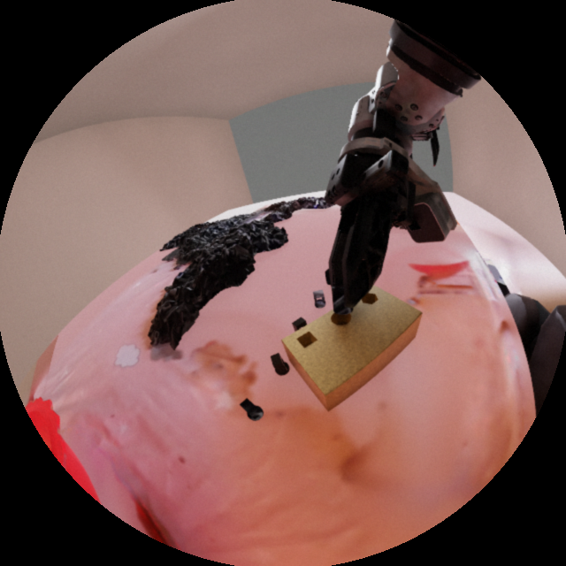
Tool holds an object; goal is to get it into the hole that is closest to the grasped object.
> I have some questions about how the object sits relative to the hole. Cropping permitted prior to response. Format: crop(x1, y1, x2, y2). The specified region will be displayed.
crop(300, 240, 400, 340)
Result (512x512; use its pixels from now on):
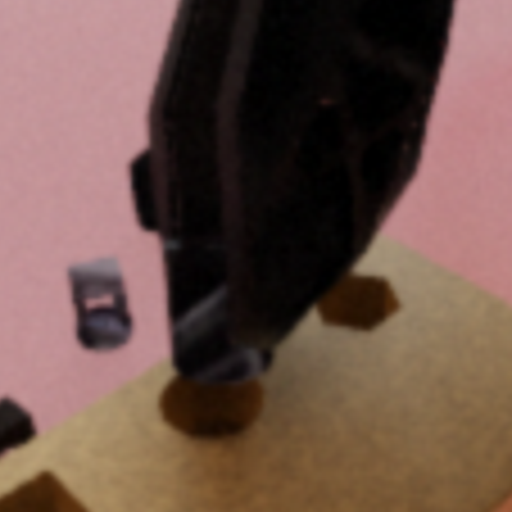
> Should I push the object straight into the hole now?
No. Swing the object's rear end 28° towards the camera, pivoting on its leading end. Move the object 2.0 mm left and 1.1 mm towards the camera. Then guide it straight in.
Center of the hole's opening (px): (211, 399)
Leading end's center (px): (224, 379)
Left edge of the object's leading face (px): (178, 383)
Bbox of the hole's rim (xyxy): [159, 363, 264, 438]
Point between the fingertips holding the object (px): (218, 336)
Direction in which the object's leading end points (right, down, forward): [0.12, 0.99, 0.08]
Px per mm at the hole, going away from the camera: 4.9
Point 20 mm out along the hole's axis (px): (202, 291)
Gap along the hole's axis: 2.7 mm
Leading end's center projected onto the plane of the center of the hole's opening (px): (225, 393)
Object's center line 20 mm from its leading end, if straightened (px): (216, 268)
